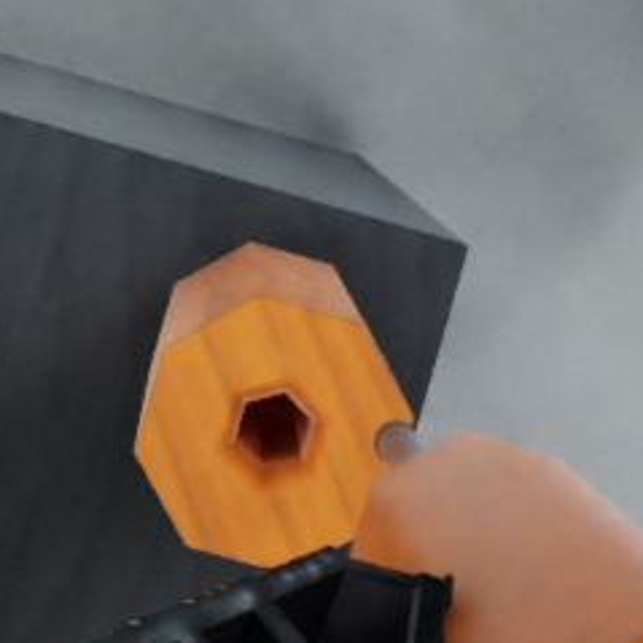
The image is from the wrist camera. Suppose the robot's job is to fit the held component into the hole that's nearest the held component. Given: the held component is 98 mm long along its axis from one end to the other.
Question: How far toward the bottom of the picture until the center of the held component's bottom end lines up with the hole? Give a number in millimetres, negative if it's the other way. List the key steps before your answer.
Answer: Leading end at [394, 439], hole at [274, 434]
Gap along the axis ≈ 8.4 mm
Pushed straight in, it lands at [385, 420]
Its miss has a component of 13.7 px toward the top of the picture
Scale that way ≈ 11.86 px/mm
Offset = 13.7 / 11.86 = 1.2 mm
Answer: 1.2

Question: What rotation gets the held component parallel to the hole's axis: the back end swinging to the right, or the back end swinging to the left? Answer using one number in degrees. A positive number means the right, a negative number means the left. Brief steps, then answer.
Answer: Leading end at [394, 439]
50 mm back along its center line: [478, 568]
If it were straight, that would be at [472, 618]
The difference has a component of 6.1 px to the right
At about 17.89 px/mm, that's 6.1 / 17.89 = 0.3 mm
Its back end leans asin(0.3 / 50) = 0° that way
Answer: 0

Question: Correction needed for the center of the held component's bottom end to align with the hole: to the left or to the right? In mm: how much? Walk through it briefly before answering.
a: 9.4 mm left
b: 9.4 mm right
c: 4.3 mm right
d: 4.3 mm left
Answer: Leading end at [394, 439], hole at [274, 434]
Gap along the axis ≈ 8.4 mm
Pushed straight in, it lands at [385, 420]
Its miss has a component of 110.8 px to the right
Scale that way ≈ 11.84 px/mm
Offset = 110.8 / 11.84 = 9.4 mm
Answer: a

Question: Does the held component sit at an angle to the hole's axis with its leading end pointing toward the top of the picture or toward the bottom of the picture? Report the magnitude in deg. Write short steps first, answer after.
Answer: Leading end at [394, 439]
50 mm back along its center line: [478, 568]
If it were straight, that would be at [472, 618]
The difference has a component of 49.9 px toward the top of the picture
At about 17.99 px/mm, that's 49.9 / 17.99 = 2.8 mm
Its back end leans asin(2.8 / 50) = 3° that way, so its leading end points toward the bottom of the picture
Answer: 3 degrees down

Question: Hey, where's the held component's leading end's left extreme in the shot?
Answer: [372, 440]

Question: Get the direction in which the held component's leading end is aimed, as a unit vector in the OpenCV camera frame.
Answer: [-0.05, 0.06, 1.00]

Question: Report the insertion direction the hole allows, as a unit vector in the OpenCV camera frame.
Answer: [-0.04, 0.00, 1.00]

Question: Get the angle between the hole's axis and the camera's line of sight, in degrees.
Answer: 11

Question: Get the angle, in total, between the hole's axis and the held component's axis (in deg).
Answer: 3
